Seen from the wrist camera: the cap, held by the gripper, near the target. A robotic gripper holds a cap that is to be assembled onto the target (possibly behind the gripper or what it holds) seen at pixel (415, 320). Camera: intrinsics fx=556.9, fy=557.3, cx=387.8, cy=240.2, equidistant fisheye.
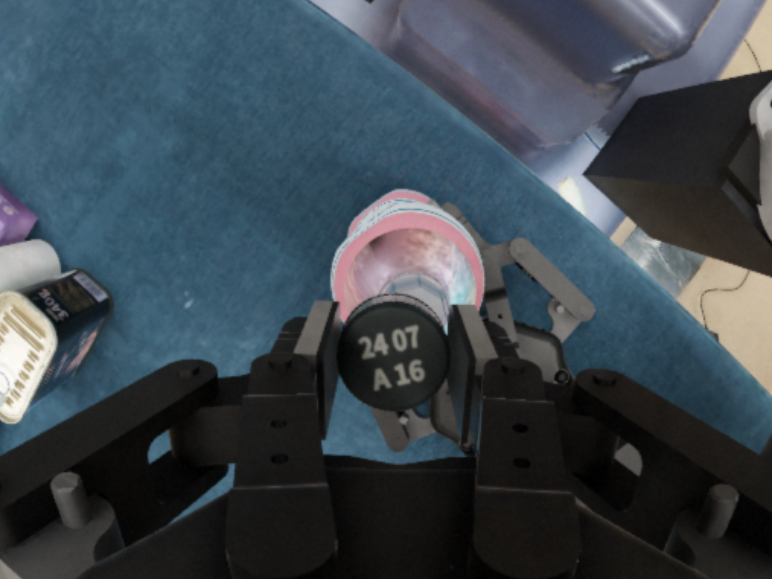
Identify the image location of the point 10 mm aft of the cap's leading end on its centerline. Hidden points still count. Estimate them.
(393, 351)
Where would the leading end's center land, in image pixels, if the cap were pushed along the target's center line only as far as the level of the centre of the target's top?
(391, 321)
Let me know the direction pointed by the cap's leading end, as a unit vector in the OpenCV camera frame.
[0.00, -0.02, 1.00]
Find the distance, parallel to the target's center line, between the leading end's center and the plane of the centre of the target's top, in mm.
24.3 mm
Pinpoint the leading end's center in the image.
(393, 344)
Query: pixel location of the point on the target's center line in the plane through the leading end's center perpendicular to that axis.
(420, 344)
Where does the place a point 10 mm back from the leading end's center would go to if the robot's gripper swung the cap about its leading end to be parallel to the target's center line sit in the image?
(393, 356)
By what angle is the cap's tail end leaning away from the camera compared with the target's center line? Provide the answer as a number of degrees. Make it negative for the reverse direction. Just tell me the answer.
-7
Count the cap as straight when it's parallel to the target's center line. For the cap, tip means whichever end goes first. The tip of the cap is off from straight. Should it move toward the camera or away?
toward
